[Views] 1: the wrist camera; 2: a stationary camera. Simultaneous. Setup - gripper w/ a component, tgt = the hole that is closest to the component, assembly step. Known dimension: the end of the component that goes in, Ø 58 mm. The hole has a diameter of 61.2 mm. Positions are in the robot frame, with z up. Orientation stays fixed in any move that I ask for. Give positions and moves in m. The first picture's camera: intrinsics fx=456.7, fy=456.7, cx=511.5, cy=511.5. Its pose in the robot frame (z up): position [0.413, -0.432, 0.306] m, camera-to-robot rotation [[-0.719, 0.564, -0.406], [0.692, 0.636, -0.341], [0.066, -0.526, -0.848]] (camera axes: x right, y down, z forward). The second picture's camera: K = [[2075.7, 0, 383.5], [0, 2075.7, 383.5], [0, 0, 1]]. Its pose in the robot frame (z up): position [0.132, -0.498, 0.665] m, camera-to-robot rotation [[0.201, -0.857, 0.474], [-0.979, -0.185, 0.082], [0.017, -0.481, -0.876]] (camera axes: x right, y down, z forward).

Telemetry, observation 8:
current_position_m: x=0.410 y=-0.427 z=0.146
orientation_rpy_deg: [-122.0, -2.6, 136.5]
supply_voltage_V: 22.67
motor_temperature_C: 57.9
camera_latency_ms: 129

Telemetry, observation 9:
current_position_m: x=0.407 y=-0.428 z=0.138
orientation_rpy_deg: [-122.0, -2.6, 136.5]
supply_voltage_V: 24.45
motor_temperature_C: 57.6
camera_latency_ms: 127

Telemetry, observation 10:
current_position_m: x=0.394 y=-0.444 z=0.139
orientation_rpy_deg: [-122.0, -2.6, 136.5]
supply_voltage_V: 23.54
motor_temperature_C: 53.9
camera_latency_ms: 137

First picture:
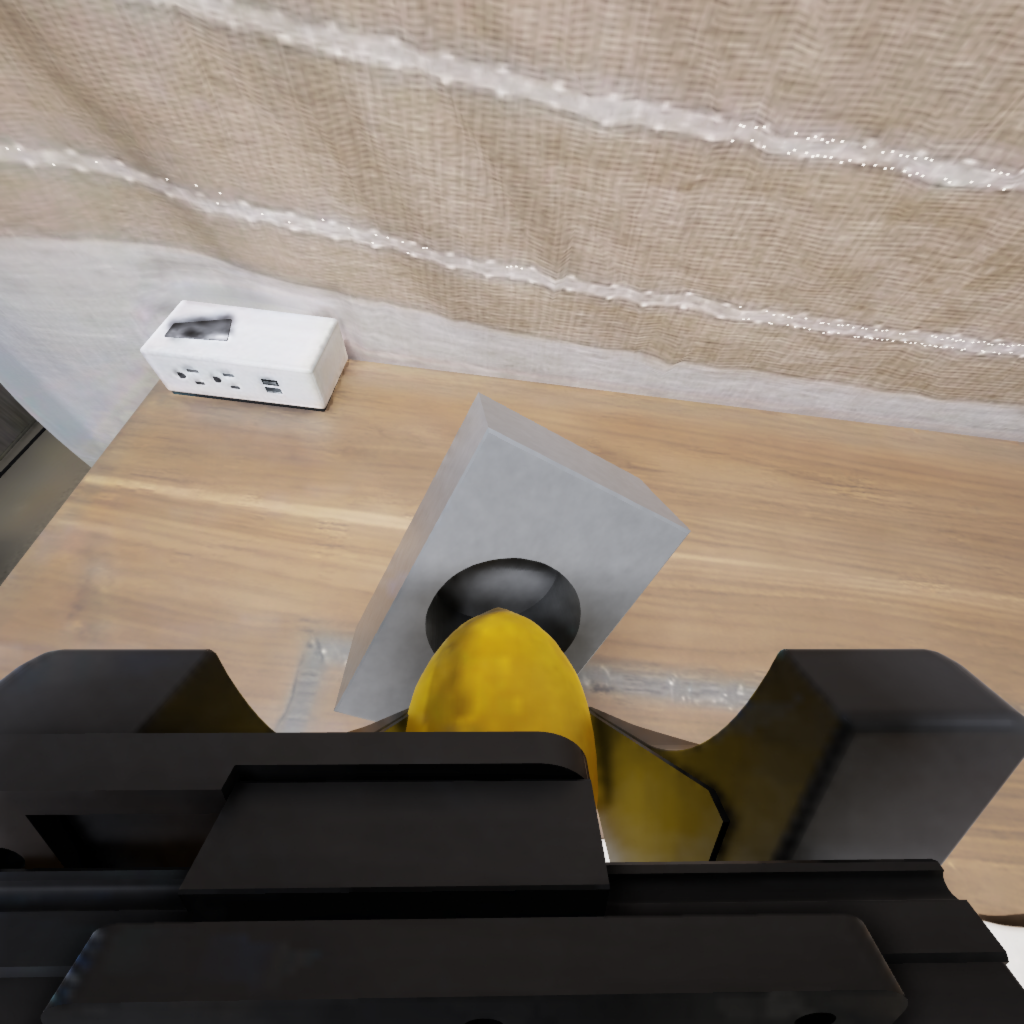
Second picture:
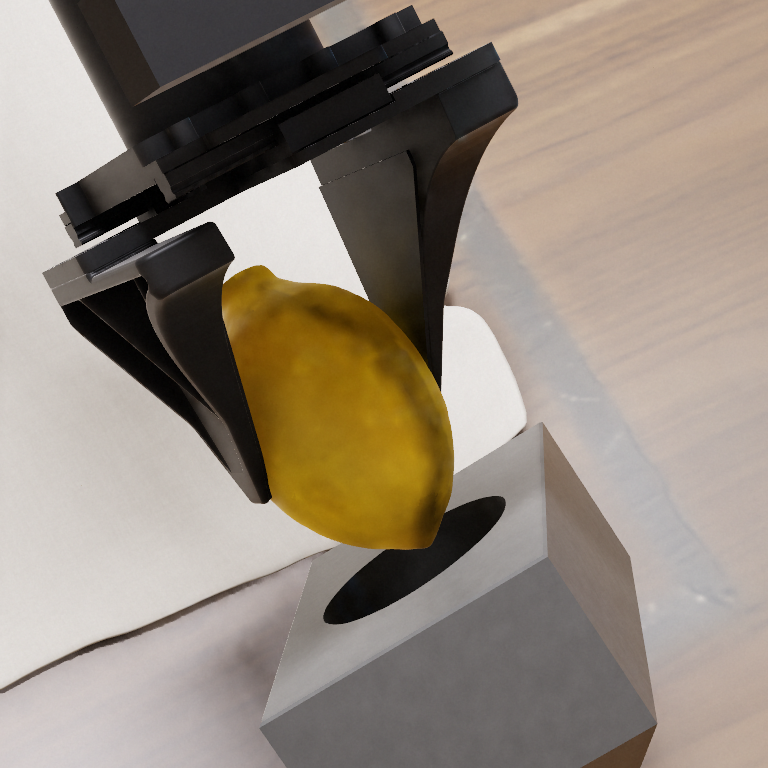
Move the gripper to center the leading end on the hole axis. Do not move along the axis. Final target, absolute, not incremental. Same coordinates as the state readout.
x=0.395 y=-0.438 z=0.130
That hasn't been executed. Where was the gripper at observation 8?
x=0.410 y=-0.427 z=0.146
